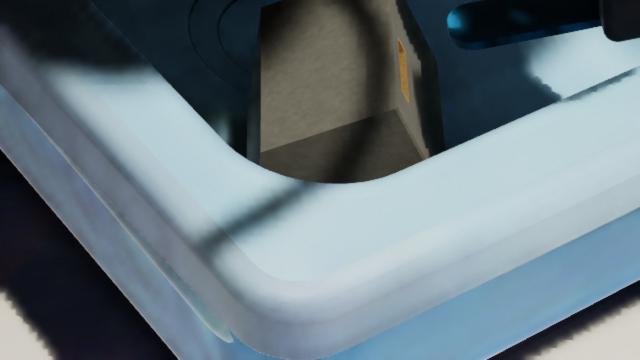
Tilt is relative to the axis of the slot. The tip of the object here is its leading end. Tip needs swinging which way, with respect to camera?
Away from the camera.
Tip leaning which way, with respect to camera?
Toward the camera.
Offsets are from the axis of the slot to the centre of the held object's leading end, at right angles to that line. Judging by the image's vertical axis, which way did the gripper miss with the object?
Up
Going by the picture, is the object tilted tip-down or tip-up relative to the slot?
tip-up
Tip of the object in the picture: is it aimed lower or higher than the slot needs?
higher
